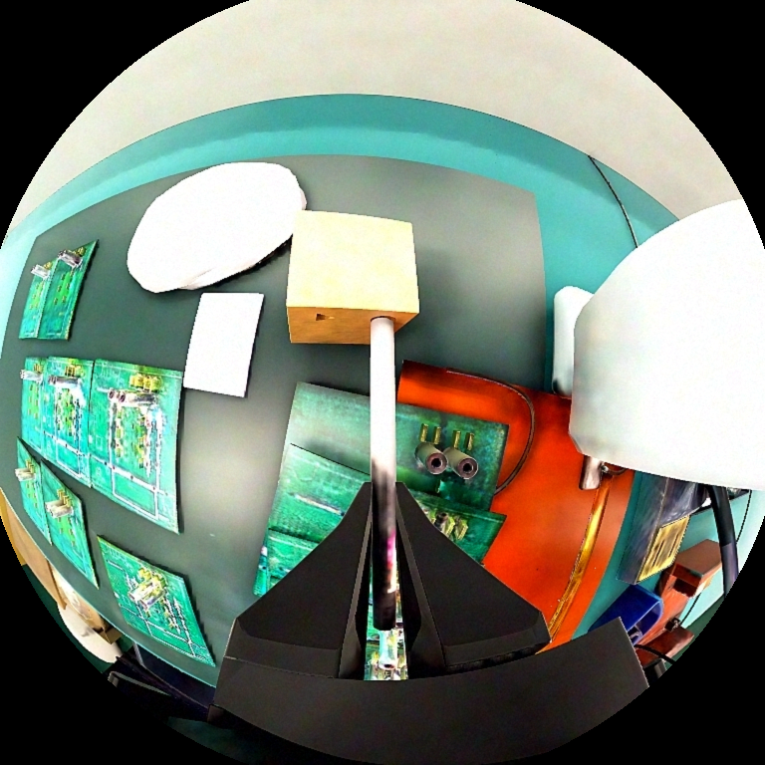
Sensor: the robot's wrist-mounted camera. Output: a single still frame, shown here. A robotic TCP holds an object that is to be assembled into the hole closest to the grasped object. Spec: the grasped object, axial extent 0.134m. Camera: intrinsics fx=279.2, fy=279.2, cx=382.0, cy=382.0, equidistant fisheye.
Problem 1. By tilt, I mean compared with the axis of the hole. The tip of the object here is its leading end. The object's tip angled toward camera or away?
away
